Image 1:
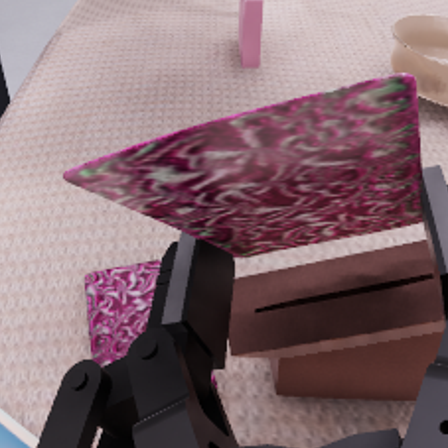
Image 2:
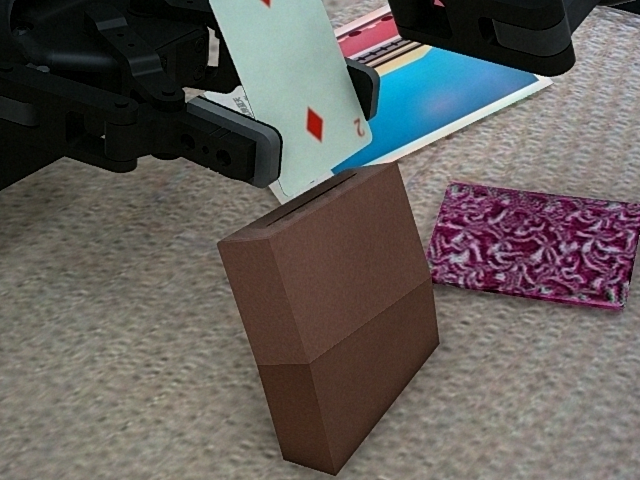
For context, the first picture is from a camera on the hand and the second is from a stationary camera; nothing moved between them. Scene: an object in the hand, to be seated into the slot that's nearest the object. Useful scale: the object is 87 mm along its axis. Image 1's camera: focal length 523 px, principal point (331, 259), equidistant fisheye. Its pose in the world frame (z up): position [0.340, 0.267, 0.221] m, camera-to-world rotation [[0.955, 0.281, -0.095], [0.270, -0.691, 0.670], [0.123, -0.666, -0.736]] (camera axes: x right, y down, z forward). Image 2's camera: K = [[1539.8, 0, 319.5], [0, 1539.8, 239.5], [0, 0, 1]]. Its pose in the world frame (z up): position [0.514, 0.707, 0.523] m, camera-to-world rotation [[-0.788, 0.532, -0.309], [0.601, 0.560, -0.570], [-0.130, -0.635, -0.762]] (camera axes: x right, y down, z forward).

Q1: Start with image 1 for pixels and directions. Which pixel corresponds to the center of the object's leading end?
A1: (329, 240)
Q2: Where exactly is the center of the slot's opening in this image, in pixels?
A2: (341, 294)
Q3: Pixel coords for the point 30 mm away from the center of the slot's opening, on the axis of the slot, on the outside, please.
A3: (315, 278)
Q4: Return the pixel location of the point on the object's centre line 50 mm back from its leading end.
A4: (284, 193)
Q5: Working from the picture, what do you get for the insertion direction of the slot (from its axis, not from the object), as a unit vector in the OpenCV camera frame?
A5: [0.24, 0.20, 0.95]
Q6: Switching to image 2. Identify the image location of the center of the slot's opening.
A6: (312, 199)
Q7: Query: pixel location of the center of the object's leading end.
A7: (331, 168)
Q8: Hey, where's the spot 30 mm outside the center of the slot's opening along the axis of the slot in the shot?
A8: (288, 123)
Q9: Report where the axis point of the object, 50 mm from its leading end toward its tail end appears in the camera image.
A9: (281, 40)
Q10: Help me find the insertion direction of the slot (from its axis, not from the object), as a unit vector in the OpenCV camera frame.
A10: [0.29, 0.93, 0.23]
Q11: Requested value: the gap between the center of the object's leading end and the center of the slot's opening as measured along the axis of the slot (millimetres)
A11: 11.0 mm
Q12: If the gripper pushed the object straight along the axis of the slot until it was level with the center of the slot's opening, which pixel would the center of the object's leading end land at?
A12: (340, 196)
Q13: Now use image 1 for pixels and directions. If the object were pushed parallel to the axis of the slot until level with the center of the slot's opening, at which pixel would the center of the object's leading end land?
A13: (338, 248)
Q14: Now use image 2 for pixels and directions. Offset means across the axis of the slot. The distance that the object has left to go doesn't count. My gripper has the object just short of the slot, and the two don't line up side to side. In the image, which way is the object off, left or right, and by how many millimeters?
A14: Right, 10.0 mm
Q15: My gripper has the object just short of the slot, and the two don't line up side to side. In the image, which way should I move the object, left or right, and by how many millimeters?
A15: Left, 10.0 mm
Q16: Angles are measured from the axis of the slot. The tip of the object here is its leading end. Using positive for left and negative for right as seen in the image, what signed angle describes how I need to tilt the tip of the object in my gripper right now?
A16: 4°
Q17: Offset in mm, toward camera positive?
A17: 10.6 mm
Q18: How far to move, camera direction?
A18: 10.6 mm away from the camera.
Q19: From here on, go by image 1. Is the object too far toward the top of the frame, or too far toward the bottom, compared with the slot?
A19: Too far toward the top
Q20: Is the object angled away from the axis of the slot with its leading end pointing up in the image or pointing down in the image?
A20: up
